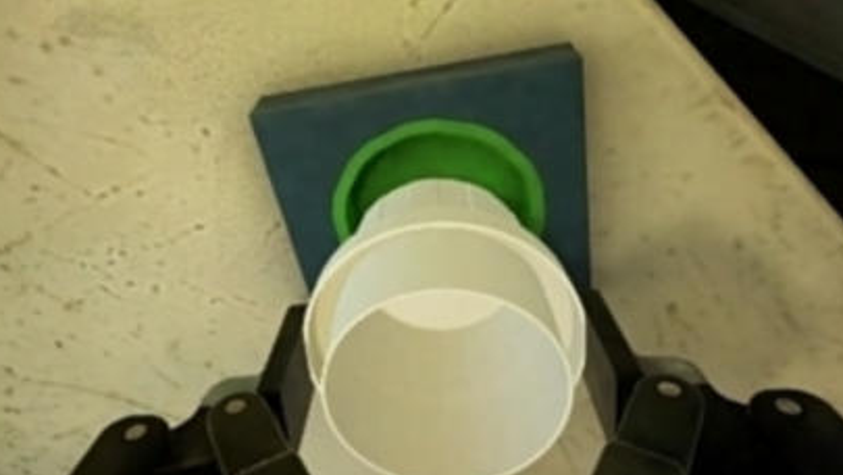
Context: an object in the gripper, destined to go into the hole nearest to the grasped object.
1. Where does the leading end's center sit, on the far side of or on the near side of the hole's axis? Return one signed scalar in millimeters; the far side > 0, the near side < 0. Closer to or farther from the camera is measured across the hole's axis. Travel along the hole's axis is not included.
12.7
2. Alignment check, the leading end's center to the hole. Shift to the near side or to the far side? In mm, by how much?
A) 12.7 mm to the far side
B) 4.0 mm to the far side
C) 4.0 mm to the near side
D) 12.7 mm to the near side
D
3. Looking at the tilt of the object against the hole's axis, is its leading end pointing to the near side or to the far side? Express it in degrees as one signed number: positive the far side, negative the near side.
7
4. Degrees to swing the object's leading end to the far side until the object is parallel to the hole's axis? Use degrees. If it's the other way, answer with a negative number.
-7
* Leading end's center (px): (438, 257)
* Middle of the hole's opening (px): (437, 217)
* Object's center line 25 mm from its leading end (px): (440, 299)
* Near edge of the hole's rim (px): (434, 131)
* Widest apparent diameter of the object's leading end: 174 px
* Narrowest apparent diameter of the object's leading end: 151 px
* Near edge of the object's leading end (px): (434, 176)
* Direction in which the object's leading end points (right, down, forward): [0.06, -0.38, 0.92]
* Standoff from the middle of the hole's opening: 4.9 mm
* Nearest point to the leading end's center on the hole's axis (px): (438, 225)
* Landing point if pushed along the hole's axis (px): (437, 249)
